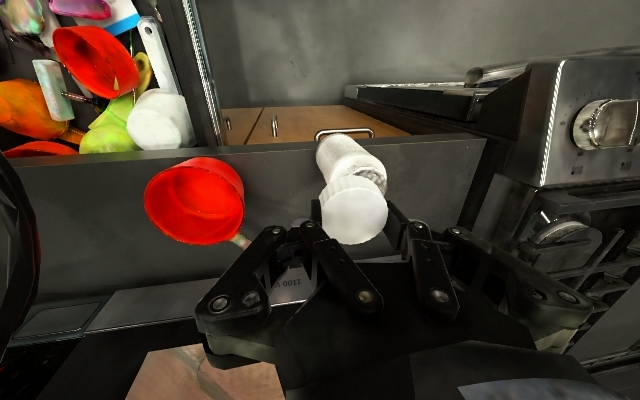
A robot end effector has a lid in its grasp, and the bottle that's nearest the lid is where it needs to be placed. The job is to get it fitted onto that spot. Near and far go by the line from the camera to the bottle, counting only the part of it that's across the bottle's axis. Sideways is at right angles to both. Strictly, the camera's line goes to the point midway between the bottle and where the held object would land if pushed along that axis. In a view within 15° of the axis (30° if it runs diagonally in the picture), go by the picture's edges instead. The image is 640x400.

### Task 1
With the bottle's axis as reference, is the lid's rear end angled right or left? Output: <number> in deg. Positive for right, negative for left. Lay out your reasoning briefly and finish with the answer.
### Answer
Leading end at (349, 204)
10 mm back along its center line: (351, 211)
If it were straight, that would be at (353, 211)
The difference has a component of 1.4 px left
At about 1.34 px/mm, that's 1.4 / 1.34 = 1.0 mm
Its rear end leans asin(1.0 / 10) = 6° that way, so its leading end points right
Answer: -6
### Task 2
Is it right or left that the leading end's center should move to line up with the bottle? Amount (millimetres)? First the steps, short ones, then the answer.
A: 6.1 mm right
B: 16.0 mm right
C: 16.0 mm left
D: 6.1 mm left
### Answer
Leading end at (349, 204), bottle at (364, 190)
Gap along the axis ≈ 11.8 mm
Pushed straight on, it lands at (345, 197)
Its miss has a component of 19.3 px left
Scale that way ≈ 1.21 px/mm
Offset = 19.3 / 1.21 = 16.0 mm
Answer: B
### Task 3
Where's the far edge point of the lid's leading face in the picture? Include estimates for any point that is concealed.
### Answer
(364, 226)
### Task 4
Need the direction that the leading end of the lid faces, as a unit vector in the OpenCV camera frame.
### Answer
[-0.05, -0.51, 0.86]
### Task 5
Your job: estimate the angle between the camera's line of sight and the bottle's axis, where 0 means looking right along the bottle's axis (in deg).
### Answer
34
